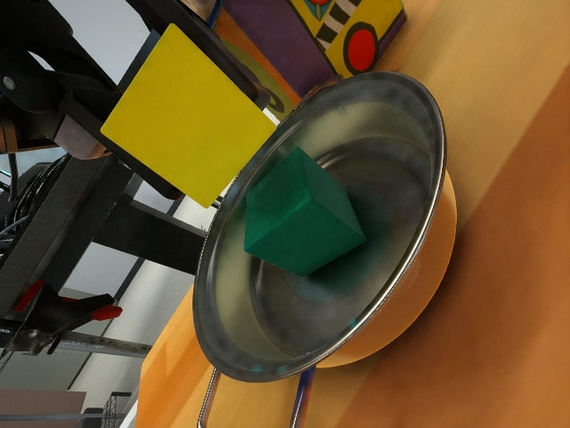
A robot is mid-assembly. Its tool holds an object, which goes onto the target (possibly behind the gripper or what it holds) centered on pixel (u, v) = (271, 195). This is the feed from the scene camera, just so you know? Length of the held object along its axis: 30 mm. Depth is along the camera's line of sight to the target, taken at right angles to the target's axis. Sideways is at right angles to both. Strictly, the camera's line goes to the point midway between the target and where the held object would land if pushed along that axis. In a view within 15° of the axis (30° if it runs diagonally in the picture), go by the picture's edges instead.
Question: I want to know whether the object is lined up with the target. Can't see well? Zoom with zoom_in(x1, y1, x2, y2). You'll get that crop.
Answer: zoom_in(80, 50, 380, 350)
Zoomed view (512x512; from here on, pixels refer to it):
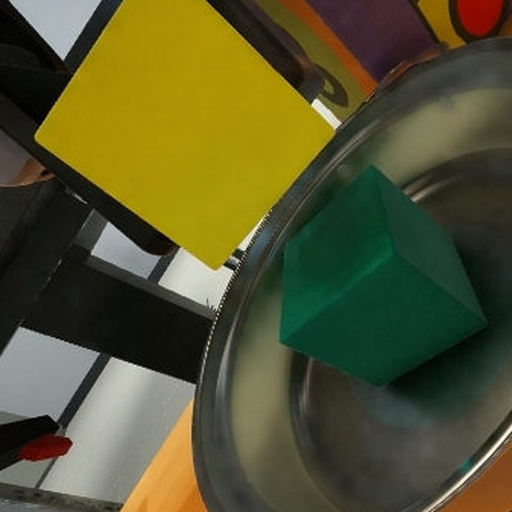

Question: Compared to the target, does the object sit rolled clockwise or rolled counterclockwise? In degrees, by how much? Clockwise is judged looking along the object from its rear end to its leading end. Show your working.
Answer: Across its leading end, its midline runs from (230, 247) to (330, 129)
Matched to the target, that would run from (236, 238) to (329, 133)
So it's rolled about 17° counterclockwise
So: Counterclockwise, 17 degrees

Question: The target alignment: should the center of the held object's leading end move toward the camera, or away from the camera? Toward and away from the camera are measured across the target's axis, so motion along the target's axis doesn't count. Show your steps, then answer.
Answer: Leading end at (278, 190), target at (326, 248)
Gap along the axis ≈ 13.6 mm
Pushed straight on, it lands at (332, 229)
Its miss has a component of 5.9 px away from the camera
Scale that way ≈ 2.18 px/mm
Offset = 5.9 / 2.18 = 2.7 mm
So: Toward

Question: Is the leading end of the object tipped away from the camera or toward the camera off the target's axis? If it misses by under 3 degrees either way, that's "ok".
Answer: Toward

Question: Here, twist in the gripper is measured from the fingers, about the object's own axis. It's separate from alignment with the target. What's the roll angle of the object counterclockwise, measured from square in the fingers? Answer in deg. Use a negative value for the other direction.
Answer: 10

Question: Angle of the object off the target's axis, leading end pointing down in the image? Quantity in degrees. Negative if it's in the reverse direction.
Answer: 6

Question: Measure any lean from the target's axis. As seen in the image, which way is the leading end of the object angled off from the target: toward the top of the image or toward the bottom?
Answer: bottom

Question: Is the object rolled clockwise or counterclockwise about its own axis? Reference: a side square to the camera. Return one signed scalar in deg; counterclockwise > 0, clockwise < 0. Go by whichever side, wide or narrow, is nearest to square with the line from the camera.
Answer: -9

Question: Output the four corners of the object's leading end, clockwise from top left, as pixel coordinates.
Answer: (325, 128), (337, 131), (215, 273), (241, 228)

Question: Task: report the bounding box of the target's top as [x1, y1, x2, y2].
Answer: [276, 161, 394, 344]

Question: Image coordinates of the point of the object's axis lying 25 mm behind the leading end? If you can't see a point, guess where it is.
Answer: (159, 87)

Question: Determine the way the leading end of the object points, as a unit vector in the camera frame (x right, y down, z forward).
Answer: [0.72, 0.60, 0.34]
